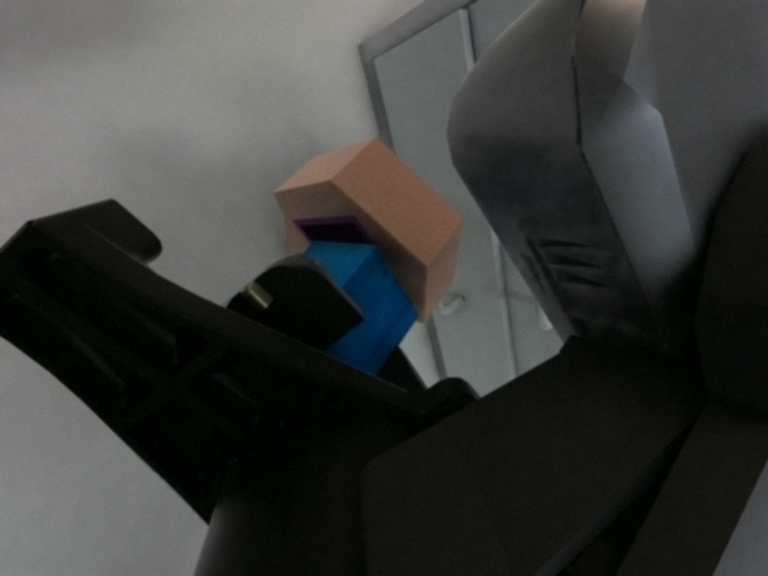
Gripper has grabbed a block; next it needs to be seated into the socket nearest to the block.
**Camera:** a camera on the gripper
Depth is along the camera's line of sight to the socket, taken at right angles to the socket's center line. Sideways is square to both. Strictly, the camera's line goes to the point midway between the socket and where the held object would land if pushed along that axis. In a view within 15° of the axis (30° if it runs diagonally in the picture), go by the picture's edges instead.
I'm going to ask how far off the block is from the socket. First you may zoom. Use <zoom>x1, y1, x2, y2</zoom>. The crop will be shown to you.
<zoom>230, 170, 480, 420</zoom>
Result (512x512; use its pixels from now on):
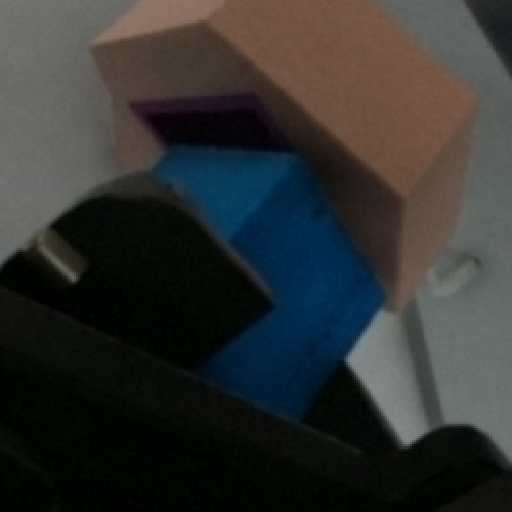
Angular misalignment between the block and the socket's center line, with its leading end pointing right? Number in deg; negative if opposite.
-1
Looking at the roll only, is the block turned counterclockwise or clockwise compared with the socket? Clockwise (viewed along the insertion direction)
clockwise
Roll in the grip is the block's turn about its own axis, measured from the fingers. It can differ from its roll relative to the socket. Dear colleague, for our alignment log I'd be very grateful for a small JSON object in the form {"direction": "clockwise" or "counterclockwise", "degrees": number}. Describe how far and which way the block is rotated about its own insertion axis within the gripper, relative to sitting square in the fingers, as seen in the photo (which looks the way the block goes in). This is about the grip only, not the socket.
{"direction": "clockwise", "degrees": 14}
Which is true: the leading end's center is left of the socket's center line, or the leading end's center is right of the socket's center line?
right
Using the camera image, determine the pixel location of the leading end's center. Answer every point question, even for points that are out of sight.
x=279, y=219
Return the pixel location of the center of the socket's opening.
x=247, y=186
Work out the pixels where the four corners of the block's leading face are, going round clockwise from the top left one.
x=172, y=143, x=301, y=151, x=390, y=298, x=264, y=266
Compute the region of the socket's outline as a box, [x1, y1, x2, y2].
[142, 108, 357, 262]
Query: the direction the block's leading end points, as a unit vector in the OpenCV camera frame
[0.55, -0.72, 0.41]
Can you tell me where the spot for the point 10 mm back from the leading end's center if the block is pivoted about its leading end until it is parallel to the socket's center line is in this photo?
x=255, y=248
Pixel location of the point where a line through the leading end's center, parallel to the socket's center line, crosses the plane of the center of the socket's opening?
x=286, y=210
